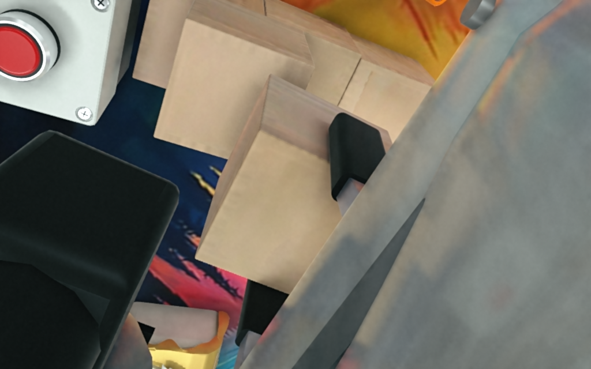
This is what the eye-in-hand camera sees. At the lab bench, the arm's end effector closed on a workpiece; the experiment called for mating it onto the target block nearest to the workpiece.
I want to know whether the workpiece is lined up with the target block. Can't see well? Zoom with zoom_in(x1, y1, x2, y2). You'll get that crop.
zoom_in(150, 30, 450, 330)
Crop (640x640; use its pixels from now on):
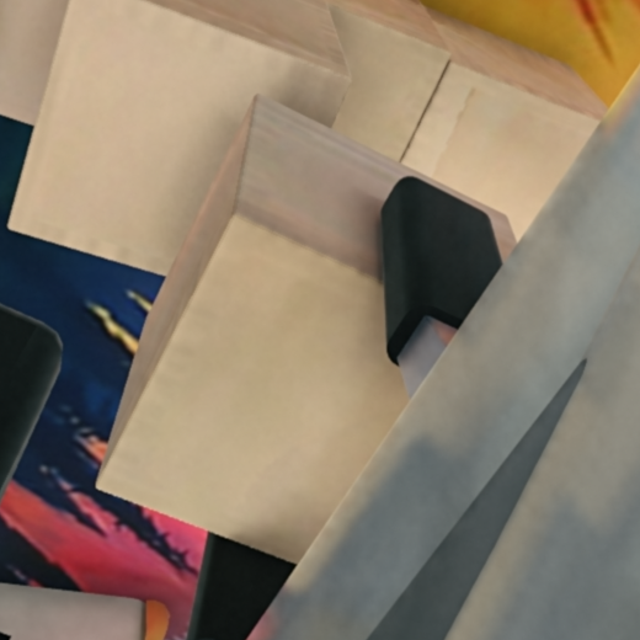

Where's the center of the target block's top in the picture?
[347, 126]

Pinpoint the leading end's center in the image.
[321, 268]

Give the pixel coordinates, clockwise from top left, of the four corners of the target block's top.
[326, 1], [454, 51], [365, 236], [247, 197]

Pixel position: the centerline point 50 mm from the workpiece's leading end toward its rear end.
[320, 401]

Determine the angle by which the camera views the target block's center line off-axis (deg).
22.9 degrees

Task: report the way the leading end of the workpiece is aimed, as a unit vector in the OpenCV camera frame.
[0.01, -0.51, 0.86]

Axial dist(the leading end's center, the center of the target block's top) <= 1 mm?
No

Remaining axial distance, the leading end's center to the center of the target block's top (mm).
71.7 mm

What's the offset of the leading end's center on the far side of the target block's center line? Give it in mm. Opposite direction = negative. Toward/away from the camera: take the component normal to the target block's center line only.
+0.2

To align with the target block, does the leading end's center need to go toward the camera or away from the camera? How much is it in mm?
Toward, 0.2 mm

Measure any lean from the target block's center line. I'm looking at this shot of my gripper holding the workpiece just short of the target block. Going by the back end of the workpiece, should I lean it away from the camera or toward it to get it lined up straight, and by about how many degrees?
Away from the camera, 3.8°

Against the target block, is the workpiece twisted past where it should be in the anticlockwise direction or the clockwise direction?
clockwise

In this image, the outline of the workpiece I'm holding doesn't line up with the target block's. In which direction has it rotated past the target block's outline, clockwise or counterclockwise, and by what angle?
Clockwise, 4.7°.

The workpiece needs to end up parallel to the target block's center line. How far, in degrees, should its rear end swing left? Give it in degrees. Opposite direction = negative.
-4.4

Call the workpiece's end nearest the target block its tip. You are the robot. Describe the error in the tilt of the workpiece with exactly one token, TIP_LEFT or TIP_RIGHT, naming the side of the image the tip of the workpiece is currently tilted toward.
TIP_RIGHT

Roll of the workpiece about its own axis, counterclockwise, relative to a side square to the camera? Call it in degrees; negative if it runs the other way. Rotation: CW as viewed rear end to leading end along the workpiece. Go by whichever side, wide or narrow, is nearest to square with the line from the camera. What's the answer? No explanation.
-27.0
